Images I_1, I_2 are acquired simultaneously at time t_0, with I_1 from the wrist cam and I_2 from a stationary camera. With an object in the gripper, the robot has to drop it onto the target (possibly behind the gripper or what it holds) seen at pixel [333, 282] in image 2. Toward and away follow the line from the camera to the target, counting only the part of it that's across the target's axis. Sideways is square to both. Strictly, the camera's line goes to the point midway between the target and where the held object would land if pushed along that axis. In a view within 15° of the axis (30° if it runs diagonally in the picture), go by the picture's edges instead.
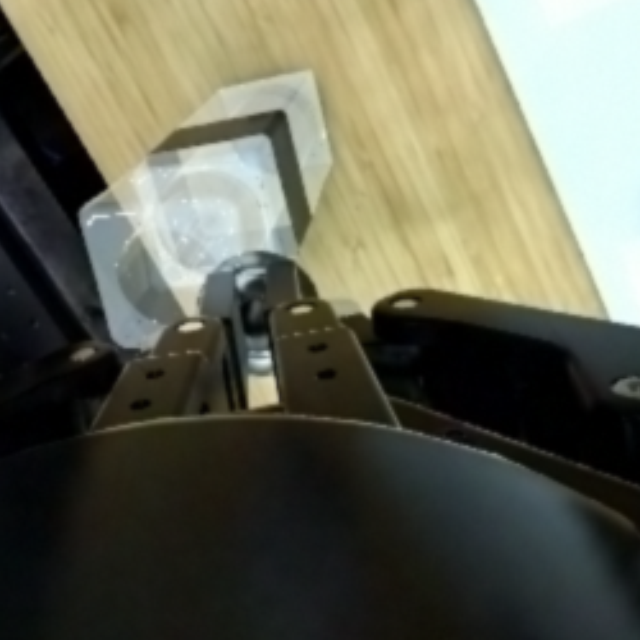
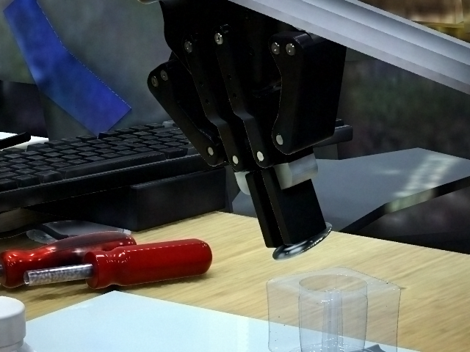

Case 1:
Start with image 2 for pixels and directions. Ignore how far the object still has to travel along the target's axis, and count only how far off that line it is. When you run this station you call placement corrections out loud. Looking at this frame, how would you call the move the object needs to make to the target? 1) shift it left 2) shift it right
2

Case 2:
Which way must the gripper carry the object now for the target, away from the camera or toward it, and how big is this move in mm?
Toward the camera, 24 mm.

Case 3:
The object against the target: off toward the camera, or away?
away

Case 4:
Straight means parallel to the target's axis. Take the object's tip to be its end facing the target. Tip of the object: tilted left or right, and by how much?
Right by 28°

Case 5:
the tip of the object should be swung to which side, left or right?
left

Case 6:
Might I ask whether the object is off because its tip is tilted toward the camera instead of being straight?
No
